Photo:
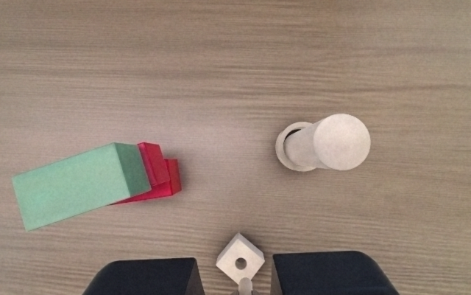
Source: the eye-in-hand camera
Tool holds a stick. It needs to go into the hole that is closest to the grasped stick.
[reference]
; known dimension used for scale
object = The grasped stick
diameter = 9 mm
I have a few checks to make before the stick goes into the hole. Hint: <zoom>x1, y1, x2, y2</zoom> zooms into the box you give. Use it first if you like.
<zoom>190, 195, 290, 295</zoom>
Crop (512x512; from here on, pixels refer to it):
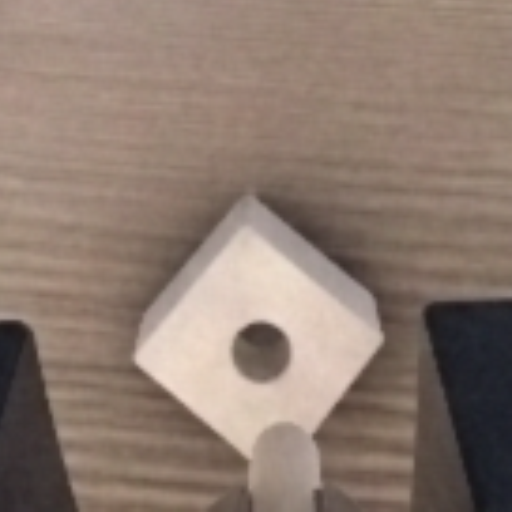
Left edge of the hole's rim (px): (231, 353)
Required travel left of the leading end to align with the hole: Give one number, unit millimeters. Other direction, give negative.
3
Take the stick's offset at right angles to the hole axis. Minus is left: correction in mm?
-3 mm
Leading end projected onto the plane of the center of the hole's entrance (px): (282, 348)
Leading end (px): (284, 457)
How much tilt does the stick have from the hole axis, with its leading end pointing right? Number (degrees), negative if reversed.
0.5
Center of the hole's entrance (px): (261, 353)
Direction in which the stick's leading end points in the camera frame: [0.04, 0.20, 0.98]
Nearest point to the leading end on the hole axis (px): (259, 464)
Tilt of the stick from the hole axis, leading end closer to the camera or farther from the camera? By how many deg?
8.7° farther
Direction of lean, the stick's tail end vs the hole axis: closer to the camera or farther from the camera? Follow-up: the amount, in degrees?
8.7° closer
